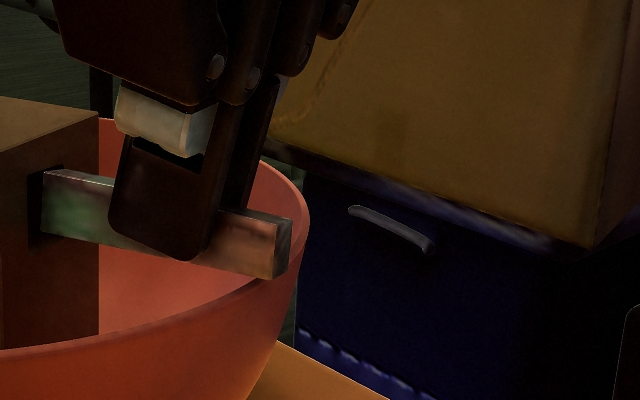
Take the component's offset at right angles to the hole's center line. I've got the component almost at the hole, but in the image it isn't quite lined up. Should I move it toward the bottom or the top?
bottom
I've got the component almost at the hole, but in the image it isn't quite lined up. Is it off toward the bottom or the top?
top
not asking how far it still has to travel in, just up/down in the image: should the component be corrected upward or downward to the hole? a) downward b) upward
a
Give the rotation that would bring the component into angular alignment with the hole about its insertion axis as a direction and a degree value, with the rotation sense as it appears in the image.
anticlockwise 6.4 deg
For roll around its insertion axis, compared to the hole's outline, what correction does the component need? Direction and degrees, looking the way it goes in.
Counterclockwise 6.4°
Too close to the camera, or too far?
Too close.
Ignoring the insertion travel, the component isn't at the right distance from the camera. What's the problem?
It's too close to the camera.
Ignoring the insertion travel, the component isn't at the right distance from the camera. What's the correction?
Move it farther from the camera.
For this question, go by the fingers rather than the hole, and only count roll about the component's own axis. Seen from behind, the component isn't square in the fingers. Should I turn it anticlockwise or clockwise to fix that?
anticlockwise
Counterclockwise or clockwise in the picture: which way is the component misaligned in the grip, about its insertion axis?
clockwise
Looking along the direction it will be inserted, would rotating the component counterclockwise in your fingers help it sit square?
Yes
